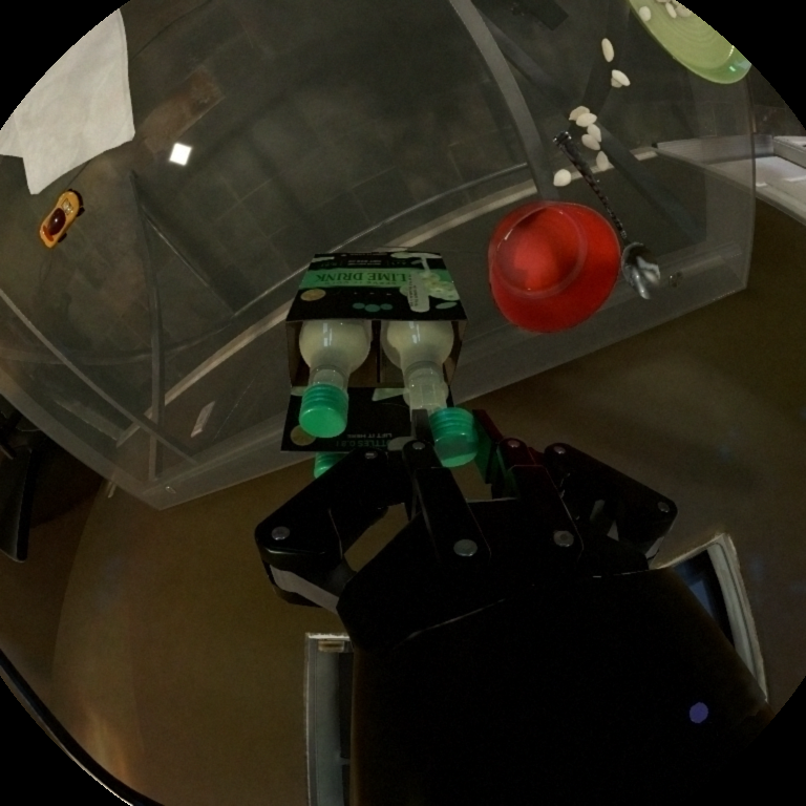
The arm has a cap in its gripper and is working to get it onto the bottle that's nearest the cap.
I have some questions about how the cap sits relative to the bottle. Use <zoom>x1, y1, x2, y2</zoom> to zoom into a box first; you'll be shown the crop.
<zoom>370, 340, 520, 490</zoom>
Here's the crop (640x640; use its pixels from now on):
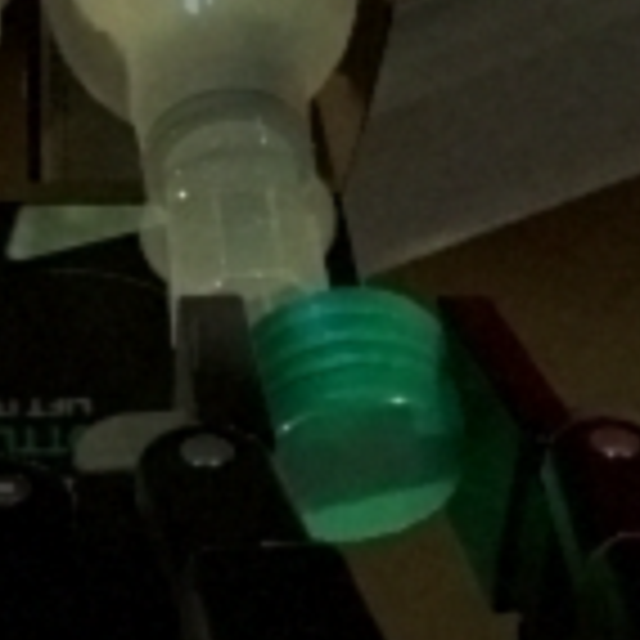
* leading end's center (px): (339, 362)
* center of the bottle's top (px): (251, 323)
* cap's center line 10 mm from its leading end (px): (349, 425)
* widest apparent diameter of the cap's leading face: 219 px
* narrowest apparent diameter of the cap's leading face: 149 px
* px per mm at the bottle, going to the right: 8.2
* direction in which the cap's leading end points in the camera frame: [-0.02, -0.67, 0.74]
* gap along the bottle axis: 8.5 mm
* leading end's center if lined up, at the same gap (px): (259, 377)
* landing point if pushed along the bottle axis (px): (328, 308)
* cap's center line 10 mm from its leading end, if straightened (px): (351, 430)
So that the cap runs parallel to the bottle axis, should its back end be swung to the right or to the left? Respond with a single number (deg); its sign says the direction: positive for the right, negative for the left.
1
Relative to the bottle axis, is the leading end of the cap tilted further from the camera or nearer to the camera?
further
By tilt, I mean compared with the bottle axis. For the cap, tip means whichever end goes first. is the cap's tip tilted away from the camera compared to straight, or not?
yes
